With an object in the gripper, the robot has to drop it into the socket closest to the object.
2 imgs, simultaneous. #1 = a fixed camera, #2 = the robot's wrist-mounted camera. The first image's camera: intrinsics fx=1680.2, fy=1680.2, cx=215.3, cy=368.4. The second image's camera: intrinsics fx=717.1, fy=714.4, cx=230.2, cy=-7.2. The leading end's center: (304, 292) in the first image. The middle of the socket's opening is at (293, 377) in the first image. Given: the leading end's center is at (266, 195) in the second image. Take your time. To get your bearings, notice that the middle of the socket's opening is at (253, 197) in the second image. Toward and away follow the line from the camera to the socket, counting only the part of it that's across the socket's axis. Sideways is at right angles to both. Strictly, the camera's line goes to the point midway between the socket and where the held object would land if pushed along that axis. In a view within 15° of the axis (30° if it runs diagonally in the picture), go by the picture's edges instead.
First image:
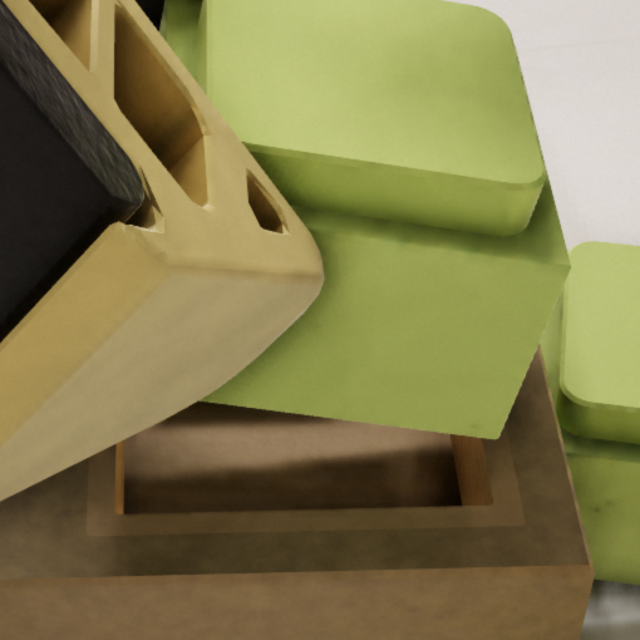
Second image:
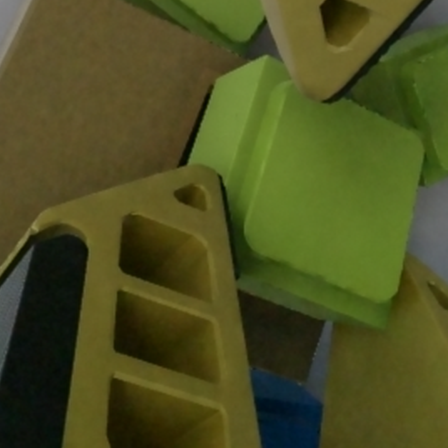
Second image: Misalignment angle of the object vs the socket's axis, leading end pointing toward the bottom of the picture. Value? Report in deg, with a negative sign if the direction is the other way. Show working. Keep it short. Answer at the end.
Leading end at (266, 195)
20 mm back along its center line: (328, 188)
If it were straight, that would be at (323, 214)
The difference has a component of 26.2 px toward the top of the picture
At about 6.81 px/mm, that's 26.2 / 6.81 = 3.8 mm
Its tail end leans asin(3.8 / 20) = 11° that way, so its leading end points toward the bottom of the picture
Answer: 11
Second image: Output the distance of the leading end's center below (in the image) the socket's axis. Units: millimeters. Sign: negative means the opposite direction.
-1.0
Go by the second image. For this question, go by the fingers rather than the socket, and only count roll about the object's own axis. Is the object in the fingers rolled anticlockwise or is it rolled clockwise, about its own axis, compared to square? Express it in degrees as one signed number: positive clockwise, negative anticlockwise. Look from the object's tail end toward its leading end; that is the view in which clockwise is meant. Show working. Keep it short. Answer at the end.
Across its leading end, its midline runs from (240, 288) to (290, 113)
Square in the fingers, that would run from (241, 289) to (289, 112)
So it's rolled about 1° clockwise
Answer: 1
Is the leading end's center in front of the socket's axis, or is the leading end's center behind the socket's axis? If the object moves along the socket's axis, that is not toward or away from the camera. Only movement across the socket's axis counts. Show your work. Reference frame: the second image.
The second image: leading end at (266, 195), socket at (253, 197)
The first image: leading end at (304, 292), socket at (293, 377)
Let g be the gap along the axis, d the offset away from the second image's camera, and s the offset downward in the second image
s ≈ -1.0 mm
In the second image it looks 2.2 mm out along the axis: 0.42 g + 0.91 d + 0.01 s = 2.2
In the first image it looks 7.6 mm out along the axis: 0.72 g - 0.69 d - 0.1 s = 7.6
Solving: g = 8.8 mm, d = -1.6 mm
Answer: In front
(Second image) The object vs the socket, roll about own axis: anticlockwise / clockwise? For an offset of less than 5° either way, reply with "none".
none
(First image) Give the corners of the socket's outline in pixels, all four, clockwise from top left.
(120, 266), (446, 259), (494, 505), (114, 514)
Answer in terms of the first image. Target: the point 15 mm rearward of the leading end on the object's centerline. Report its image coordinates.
(344, 157)
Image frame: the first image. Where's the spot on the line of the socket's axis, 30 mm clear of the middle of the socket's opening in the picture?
(302, 108)
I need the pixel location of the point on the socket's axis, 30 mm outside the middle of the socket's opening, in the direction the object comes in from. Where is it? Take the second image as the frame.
(334, 225)
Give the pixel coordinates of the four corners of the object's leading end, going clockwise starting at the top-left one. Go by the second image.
(217, 77), (360, 146), (319, 319), (155, 255)
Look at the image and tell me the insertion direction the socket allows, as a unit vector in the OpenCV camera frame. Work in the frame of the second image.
[-0.37, 0.12, 0.92]
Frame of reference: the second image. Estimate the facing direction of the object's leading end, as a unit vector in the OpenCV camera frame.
[-0.42, 0.30, 0.86]
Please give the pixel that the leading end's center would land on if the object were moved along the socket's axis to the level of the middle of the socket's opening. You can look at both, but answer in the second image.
(247, 189)
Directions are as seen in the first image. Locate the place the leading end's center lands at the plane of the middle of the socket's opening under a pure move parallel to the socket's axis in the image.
(302, 363)
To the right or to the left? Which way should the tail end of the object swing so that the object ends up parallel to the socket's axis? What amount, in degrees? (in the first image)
11° left
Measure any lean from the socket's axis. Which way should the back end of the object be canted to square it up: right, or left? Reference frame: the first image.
It should be canted left.
